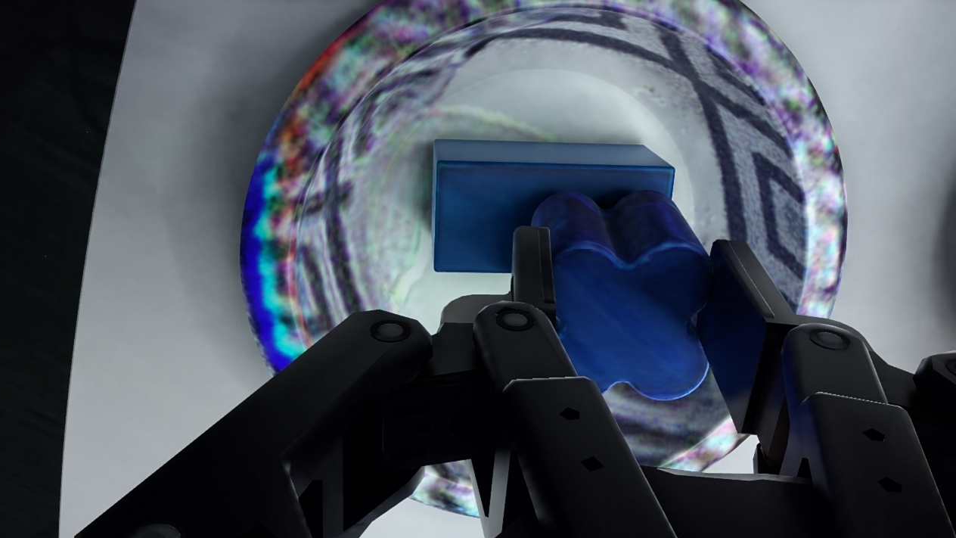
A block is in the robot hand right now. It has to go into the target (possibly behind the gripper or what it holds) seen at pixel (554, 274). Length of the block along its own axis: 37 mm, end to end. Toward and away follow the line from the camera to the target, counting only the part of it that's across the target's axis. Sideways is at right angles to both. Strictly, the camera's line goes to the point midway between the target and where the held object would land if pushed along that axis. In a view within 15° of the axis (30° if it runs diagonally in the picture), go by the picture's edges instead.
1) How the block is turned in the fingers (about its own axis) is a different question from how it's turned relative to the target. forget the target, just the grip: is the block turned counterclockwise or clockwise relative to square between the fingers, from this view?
counterclockwise
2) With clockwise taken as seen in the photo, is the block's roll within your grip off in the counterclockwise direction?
Yes
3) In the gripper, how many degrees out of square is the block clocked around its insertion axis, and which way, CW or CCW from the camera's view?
6° CCW
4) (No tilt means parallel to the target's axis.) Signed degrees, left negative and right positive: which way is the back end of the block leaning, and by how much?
-6°
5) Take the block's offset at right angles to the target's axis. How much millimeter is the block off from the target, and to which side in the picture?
12.3 mm to the right
